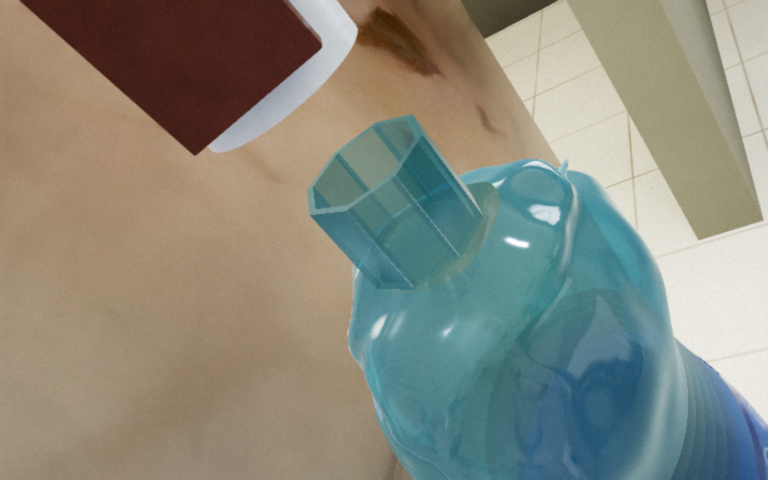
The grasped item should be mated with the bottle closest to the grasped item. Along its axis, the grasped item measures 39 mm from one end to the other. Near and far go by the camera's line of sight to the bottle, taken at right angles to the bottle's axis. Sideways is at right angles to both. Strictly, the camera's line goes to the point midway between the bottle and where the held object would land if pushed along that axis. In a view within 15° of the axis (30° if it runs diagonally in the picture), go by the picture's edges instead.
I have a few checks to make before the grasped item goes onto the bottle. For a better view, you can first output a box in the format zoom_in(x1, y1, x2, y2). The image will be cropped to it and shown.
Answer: zoom_in(150, 0, 490, 340)
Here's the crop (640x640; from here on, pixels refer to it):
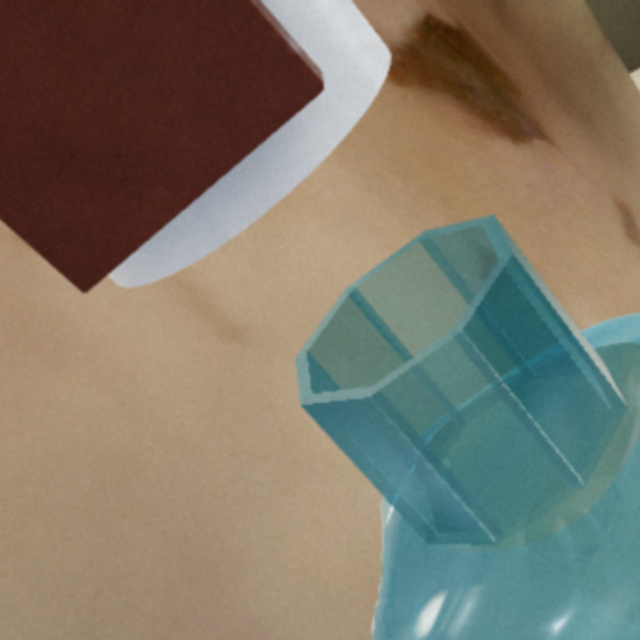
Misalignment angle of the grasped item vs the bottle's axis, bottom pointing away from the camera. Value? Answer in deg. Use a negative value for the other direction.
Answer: -1
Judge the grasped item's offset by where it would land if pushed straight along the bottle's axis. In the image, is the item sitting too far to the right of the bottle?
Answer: No
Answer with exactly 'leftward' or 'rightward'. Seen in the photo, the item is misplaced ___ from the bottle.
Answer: leftward
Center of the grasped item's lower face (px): (247, 161)
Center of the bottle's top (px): (398, 308)
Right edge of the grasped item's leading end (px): (384, 45)
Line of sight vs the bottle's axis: 67°
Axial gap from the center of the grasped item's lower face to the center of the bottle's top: 19.4 mm
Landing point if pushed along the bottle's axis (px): (380, 321)
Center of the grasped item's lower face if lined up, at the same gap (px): (266, 147)
